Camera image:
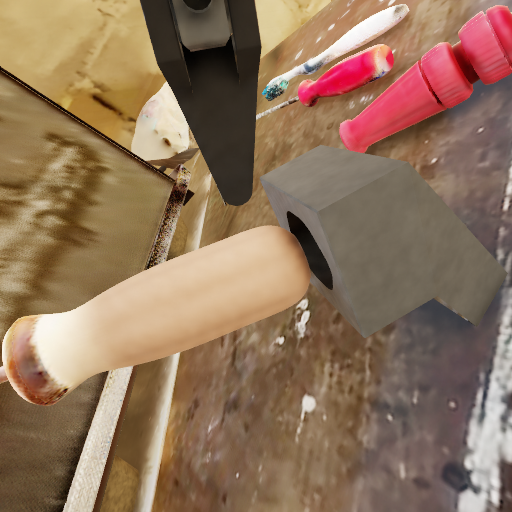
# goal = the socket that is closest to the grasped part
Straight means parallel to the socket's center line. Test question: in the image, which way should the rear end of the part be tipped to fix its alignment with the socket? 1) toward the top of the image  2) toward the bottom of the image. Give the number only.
2

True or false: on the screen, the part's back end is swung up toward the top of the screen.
True

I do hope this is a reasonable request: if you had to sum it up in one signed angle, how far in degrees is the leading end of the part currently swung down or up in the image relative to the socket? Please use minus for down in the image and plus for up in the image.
-6.9°
